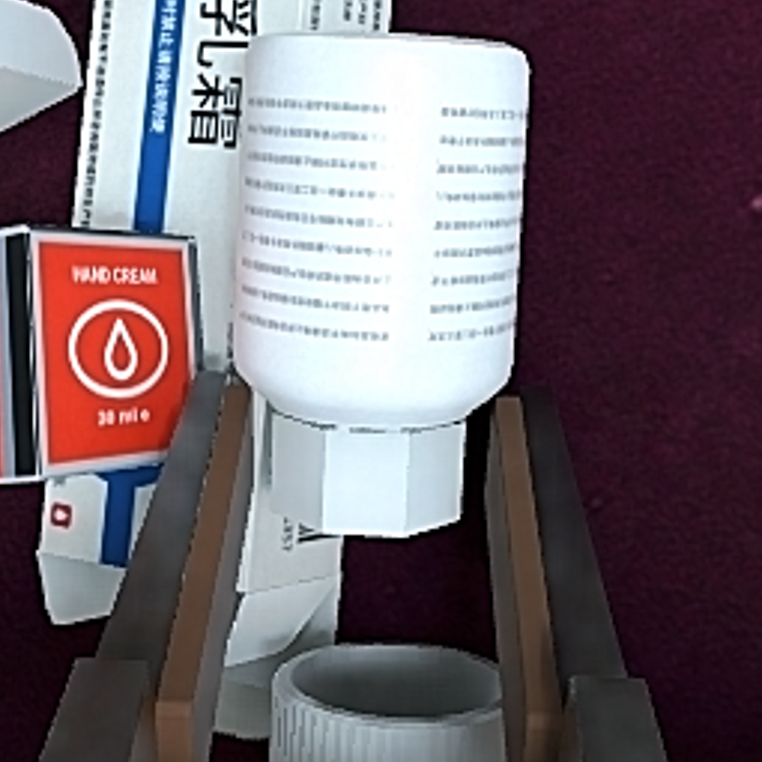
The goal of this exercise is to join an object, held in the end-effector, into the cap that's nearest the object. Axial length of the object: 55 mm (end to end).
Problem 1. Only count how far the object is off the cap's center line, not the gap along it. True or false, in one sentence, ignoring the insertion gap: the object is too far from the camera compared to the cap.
True, it is too far from the camera.
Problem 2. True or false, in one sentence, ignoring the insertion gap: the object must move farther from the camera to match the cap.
False, it must not move farther from the camera.
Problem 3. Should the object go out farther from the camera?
No
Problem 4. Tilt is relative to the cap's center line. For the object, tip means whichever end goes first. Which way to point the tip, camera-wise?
Toward the camera.
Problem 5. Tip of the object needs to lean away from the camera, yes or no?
No
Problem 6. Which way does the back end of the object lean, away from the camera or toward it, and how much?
Toward the camera, 7 degrees.
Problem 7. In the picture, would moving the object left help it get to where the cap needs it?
No
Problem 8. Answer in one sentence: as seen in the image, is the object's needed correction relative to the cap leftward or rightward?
Its needed correction is rightward.
